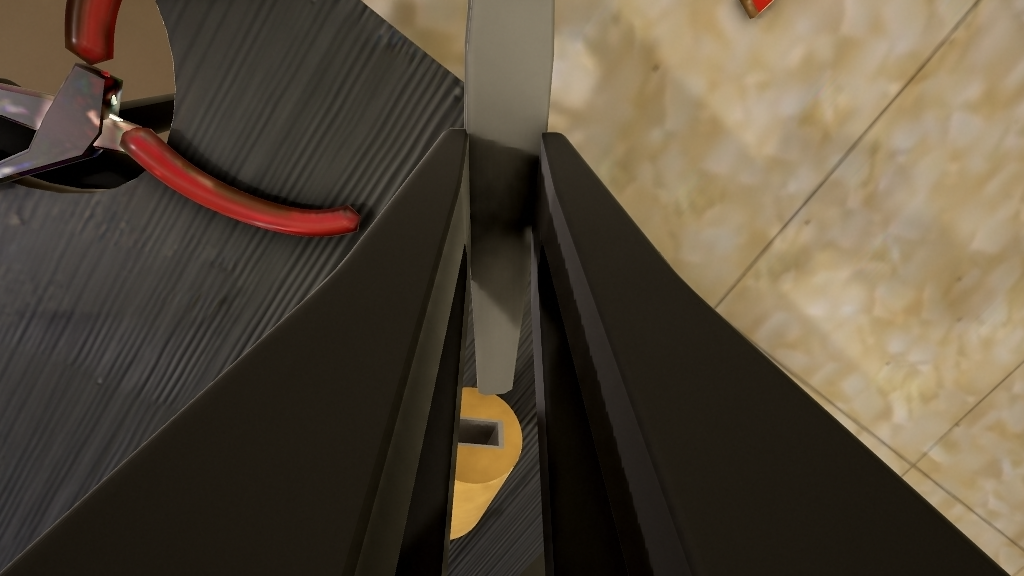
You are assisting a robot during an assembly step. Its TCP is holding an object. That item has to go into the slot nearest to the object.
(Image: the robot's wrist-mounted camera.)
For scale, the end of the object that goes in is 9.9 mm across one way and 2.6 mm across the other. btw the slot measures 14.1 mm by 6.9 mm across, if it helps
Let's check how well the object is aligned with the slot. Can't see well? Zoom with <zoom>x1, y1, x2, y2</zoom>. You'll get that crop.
<zoom>370, 250, 620, 500</zoom>
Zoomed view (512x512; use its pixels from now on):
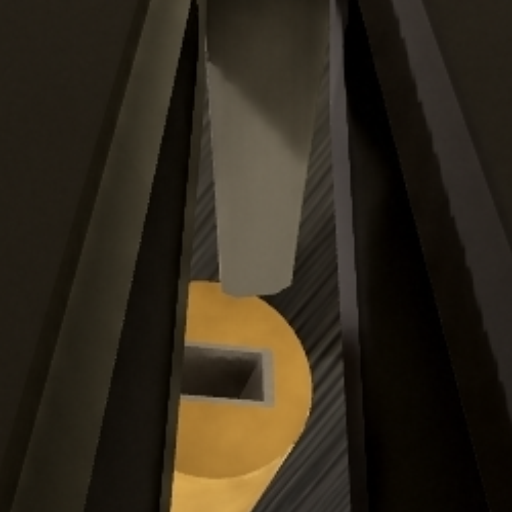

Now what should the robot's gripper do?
Tilt the object's tail end 12.3° right and 4.6° away from the camera, pivoting on its leading end. Roll it 6.7° clockwise, as seen from its tail end. Shift the object 1.6 mm away from the camera. Then slide it straight in.

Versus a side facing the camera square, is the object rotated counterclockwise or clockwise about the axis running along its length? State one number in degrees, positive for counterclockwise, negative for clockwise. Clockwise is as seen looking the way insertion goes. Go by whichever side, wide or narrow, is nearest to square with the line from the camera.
9.6

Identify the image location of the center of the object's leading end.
(255, 288)

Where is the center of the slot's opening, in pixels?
(211, 372)

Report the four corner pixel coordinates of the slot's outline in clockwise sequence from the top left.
(159, 343), (262, 353), (263, 401), (156, 392)

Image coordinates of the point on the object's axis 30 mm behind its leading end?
(262, 104)

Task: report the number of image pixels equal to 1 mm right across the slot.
7.6

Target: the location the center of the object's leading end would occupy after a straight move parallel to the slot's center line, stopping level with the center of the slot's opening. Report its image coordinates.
(211, 384)

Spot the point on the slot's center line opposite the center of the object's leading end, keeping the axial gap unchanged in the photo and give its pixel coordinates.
(254, 275)

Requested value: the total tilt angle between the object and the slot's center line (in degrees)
13.1°
